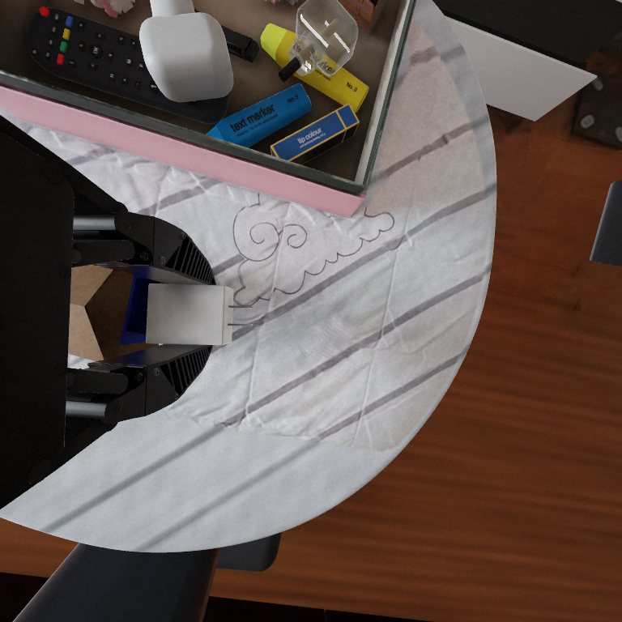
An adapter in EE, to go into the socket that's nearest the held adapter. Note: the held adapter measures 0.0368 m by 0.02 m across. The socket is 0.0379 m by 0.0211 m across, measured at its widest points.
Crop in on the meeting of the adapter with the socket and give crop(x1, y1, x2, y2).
crop(100, 220, 280, 400)
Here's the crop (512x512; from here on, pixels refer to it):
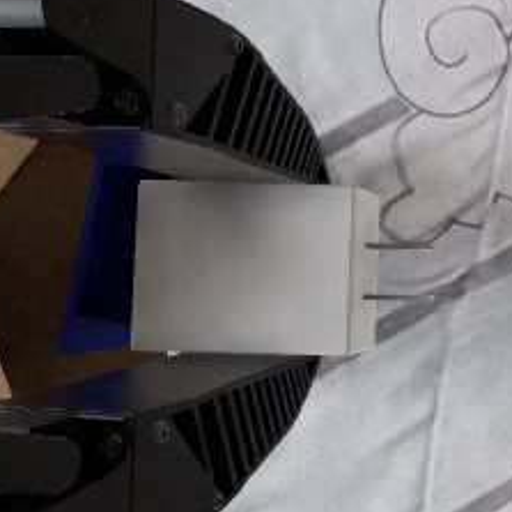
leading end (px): (158, 266)
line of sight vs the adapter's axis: 61°

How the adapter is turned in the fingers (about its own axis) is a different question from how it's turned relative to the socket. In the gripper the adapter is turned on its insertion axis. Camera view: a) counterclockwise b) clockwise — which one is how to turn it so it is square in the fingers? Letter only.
a

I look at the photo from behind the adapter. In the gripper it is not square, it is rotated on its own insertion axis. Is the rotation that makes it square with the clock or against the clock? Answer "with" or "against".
against

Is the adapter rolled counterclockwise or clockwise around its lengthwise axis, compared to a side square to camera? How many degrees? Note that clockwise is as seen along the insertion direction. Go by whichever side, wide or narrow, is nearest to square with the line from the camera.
clockwise, 1°
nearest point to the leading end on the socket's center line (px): (158, 258)

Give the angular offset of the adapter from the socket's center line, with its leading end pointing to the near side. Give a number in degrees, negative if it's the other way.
6

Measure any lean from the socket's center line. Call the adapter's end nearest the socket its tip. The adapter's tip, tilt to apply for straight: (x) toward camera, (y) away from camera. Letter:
y
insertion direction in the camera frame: [-0.97, -0.21, 0.12]
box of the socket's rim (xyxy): [69, 162, 172, 335]

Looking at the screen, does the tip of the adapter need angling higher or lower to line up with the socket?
Higher

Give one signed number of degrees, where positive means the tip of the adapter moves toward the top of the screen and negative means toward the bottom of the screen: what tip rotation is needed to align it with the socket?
12
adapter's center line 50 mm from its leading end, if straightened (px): (362, 315)
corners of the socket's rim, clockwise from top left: (104, 162), (172, 173), (141, 327), (69, 335)
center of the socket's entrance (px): (124, 250)

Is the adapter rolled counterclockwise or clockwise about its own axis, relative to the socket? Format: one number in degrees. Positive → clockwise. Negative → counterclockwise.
3

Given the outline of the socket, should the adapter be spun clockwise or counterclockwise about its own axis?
counterclockwise
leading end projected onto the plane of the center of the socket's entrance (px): (123, 257)
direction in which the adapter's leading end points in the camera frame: [-1.00, -0.02, -0.02]
